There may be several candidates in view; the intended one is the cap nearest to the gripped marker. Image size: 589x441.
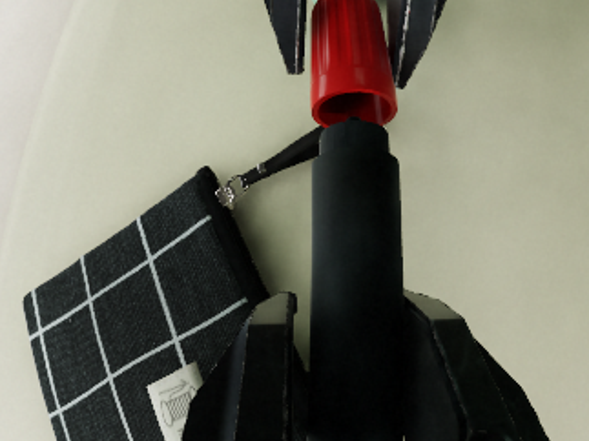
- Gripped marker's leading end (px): (353, 117)
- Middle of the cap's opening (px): (354, 112)
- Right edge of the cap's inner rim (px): (391, 109)
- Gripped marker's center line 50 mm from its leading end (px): (357, 344)
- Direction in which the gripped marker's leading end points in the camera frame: [0.03, -0.95, 0.32]
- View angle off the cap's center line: 59°
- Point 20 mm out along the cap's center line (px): (360, 195)
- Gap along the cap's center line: 0 mm
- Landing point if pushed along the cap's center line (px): (353, 115)
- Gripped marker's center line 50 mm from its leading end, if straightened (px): (364, 344)
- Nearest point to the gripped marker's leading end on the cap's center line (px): (354, 113)
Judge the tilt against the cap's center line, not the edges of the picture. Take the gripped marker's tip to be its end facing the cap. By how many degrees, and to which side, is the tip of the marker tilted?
2° to the right
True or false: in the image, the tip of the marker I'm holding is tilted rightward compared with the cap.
True
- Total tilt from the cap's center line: 2°
